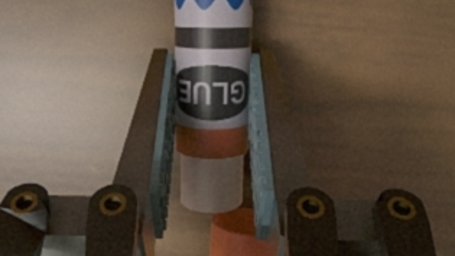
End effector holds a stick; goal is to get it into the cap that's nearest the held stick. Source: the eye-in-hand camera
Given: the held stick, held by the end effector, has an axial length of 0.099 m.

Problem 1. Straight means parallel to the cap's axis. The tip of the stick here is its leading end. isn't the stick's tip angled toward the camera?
no
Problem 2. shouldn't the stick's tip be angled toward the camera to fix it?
yes
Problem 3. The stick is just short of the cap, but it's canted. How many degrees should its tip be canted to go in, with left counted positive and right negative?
+3.9°
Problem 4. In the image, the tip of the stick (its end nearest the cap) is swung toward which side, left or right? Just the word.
right
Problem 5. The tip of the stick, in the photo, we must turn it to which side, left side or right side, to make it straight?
left
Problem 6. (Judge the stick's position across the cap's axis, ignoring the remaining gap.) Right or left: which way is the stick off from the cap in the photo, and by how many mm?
Left, 13.8 mm
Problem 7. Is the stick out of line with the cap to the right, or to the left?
left
